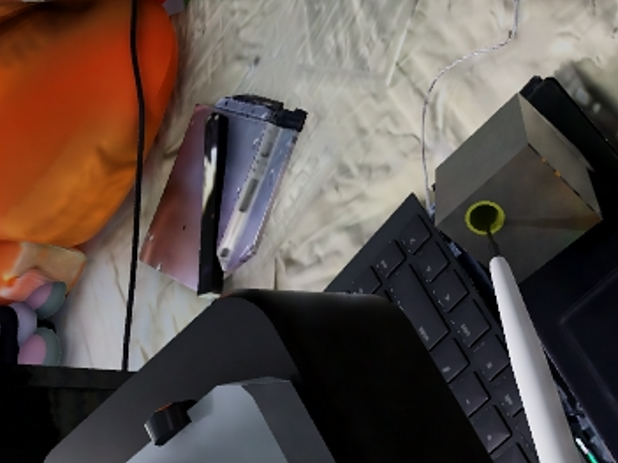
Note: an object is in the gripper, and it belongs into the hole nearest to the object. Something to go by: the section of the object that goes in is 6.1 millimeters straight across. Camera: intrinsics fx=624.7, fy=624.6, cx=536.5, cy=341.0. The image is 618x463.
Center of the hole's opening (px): (485, 218)
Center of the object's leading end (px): (486, 224)
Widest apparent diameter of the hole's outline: 31 px
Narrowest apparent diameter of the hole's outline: 27 px
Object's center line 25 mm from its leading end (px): (501, 273)
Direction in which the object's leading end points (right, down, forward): [-0.25, -0.76, 0.59]
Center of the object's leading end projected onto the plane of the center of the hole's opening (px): (485, 222)

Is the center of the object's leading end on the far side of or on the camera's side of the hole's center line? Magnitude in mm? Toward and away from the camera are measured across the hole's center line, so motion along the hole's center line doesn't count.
1.7 mm to the far side

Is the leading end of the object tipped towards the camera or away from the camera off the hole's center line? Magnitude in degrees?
9° towards

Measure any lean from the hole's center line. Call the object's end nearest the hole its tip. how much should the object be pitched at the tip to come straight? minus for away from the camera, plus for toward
-9°

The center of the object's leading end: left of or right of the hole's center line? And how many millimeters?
0.2 mm right

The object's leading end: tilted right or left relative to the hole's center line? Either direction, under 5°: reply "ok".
Left
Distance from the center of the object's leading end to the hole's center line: 1.7 mm
